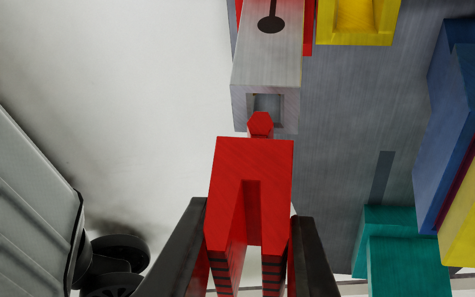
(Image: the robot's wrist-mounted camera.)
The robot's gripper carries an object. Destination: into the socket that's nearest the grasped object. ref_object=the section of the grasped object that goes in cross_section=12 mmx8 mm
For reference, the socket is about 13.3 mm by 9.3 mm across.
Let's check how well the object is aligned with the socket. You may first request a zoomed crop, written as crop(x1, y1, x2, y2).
crop(170, 60, 360, 250)
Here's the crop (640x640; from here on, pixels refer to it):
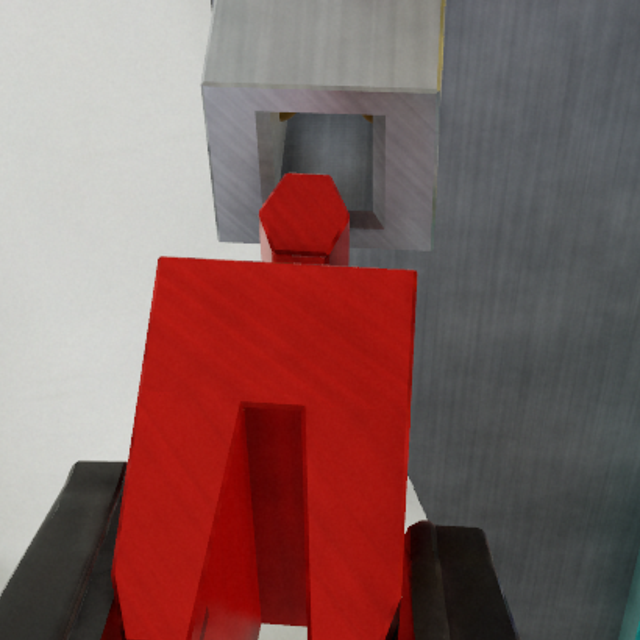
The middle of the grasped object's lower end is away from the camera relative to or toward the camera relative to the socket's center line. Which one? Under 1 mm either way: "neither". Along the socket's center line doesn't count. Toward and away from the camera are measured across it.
away
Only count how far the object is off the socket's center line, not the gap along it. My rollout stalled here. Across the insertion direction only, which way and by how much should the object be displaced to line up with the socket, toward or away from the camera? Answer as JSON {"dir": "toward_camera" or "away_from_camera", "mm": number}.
{"dir": "toward_camera", "mm": 2.4}
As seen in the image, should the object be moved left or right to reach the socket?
Right
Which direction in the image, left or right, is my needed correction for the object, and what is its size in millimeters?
Right, 0.8 mm
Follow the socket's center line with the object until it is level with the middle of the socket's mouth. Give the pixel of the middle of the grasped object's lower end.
(311, 188)
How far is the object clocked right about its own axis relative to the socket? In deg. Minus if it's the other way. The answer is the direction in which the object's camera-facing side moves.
1
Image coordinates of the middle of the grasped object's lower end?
(308, 211)
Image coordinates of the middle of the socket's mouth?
(321, 172)
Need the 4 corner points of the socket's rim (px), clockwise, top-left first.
(261, 115), (379, 119), (378, 225), (268, 220)
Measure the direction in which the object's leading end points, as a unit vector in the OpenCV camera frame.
[0.10, -0.83, 0.55]
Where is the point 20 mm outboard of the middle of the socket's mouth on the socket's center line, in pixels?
(304, 346)
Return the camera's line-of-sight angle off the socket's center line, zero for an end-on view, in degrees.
48 degrees
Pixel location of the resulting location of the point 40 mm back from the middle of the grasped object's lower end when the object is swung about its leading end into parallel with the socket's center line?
(267, 597)
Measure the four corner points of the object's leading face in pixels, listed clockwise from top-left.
(278, 170), (338, 173), (337, 250), (281, 247)
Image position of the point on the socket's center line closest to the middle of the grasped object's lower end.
(319, 195)
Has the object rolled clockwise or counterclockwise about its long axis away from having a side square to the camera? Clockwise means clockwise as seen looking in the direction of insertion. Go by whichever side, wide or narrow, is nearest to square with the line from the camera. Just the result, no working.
counterclockwise
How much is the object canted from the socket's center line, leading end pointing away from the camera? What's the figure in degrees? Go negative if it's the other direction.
-4
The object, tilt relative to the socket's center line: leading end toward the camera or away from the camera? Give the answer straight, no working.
toward
